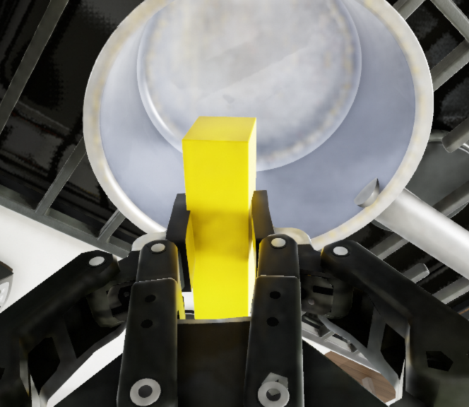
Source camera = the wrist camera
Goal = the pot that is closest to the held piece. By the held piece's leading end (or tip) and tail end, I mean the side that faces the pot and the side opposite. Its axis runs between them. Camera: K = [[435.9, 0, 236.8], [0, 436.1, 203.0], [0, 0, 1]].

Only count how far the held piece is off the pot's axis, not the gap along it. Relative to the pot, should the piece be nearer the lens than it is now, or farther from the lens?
Nearer

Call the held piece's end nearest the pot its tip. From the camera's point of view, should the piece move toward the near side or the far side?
Toward the near side.

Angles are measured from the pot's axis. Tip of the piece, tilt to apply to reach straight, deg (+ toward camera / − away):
14°

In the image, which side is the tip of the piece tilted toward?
Right

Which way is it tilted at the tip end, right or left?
right

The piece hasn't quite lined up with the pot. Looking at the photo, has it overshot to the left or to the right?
It has overshot to the left.

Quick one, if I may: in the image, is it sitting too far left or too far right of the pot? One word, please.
left

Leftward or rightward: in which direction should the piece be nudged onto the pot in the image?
Rightward
